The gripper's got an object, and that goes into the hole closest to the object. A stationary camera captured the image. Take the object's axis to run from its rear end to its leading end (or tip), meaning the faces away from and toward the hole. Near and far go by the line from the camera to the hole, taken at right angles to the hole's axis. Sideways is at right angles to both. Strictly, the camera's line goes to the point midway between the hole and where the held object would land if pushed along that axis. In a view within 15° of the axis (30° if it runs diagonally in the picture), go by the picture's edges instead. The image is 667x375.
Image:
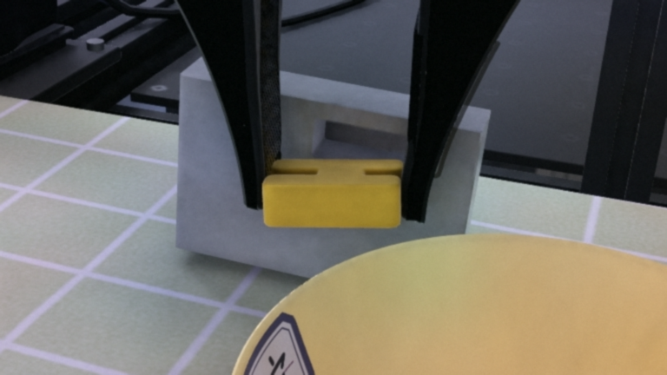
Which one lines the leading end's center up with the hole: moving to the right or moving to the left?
Right
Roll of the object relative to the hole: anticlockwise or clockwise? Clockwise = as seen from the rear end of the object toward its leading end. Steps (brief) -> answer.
Across its leading end, its midline runs from (276, 178) to (402, 178)
Matched to the hole, that would run from (276, 169) to (402, 187)
So it's rolled about 8° anticlockwise
Answer: Anticlockwise
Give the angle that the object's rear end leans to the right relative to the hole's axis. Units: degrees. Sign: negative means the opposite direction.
+5
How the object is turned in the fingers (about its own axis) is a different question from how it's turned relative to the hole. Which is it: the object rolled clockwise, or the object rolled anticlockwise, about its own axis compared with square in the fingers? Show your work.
Across its leading end, its midline runs from (276, 178) to (402, 178)
Square in the fingers, that would run from (276, 173) to (402, 183)
So it's rolled about 4° anticlockwise
Answer: Anticlockwise
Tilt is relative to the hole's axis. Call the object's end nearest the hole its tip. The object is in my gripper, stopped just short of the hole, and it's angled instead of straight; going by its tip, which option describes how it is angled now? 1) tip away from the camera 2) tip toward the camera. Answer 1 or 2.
1
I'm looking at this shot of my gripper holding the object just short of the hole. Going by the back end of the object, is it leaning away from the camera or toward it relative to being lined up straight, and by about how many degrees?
Toward the camera, 11°
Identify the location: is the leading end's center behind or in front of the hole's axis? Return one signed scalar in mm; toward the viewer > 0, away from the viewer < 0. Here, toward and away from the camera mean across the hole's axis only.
-4.5
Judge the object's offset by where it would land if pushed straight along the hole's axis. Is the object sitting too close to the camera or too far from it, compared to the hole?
Too far
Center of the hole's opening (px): (373, 149)
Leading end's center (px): (339, 178)
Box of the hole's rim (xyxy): [311, 117, 439, 181]
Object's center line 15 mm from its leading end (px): (333, 197)
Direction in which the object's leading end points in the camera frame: [0.10, -0.31, 0.94]
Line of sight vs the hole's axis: 26 deg
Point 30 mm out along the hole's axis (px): (346, 195)
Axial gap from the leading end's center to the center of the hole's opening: 16.1 mm
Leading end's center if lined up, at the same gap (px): (359, 173)
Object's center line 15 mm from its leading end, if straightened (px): (323, 203)
